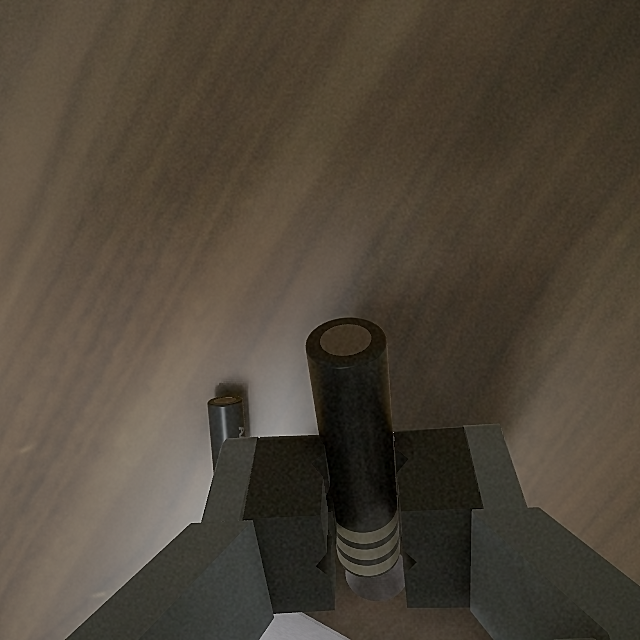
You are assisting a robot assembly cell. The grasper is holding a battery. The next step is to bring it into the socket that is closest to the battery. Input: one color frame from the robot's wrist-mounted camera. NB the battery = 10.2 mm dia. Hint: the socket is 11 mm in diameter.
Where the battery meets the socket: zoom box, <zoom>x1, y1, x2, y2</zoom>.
<zoom>180, 300, 520, 640</zoom>
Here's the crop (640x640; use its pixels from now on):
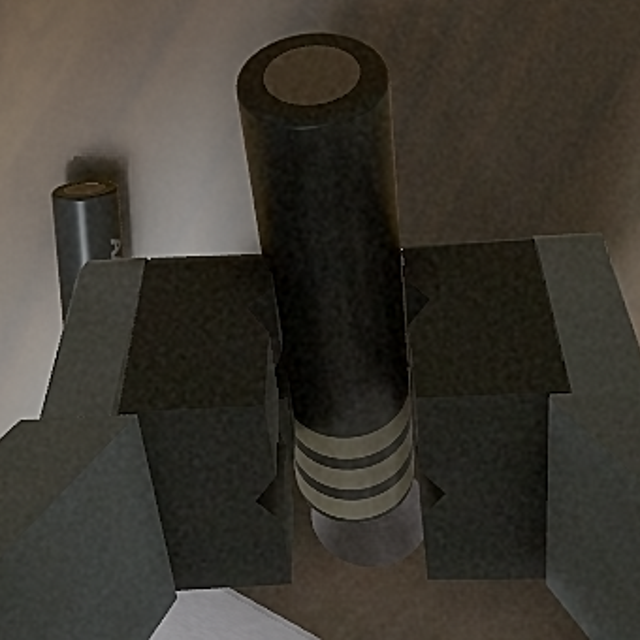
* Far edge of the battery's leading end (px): (352, 430)
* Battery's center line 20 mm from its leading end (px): (339, 324)
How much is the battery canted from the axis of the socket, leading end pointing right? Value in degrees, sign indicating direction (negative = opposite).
+1.1
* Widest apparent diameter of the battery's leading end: 117 px
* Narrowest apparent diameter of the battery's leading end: 102 px
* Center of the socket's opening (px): (370, 511)
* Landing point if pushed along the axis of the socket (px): (360, 539)
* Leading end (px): (356, 479)
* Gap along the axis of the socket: 9 mm
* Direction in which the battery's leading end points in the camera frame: [0.11, 0.81, 0.57]
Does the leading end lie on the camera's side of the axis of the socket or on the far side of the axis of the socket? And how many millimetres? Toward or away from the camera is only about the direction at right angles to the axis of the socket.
3 mm to the camera's side
